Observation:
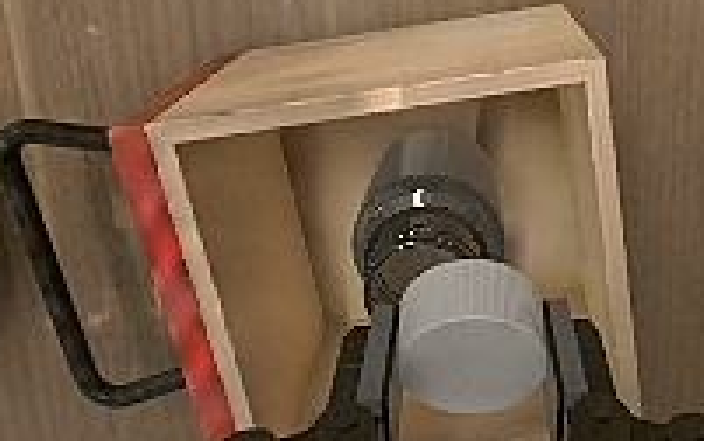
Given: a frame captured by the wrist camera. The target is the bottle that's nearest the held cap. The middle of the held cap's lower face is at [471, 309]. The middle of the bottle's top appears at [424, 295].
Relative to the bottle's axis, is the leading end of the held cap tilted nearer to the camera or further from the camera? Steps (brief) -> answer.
Leading end at [471, 309]
10 mm back along its center line: [472, 340]
If it were straight, that would be at [471, 330]
The difference has a component of 11.4 px further from the camera
At about 3.56 px/mm, that's 11.4 / 3.56 = 3.2 mm
Its rear end leans asin(3.2 / 10) = 19° that way, so its leading end points nearer to the camera
Answer: Nearer
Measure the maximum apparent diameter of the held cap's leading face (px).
143 px
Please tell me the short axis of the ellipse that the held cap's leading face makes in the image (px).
96 px
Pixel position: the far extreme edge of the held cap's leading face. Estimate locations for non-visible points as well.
[467, 355]
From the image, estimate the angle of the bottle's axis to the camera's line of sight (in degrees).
29 degrees
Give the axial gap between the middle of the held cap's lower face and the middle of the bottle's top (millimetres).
7.3 mm
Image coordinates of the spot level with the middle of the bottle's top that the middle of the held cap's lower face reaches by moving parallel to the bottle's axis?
[471, 295]
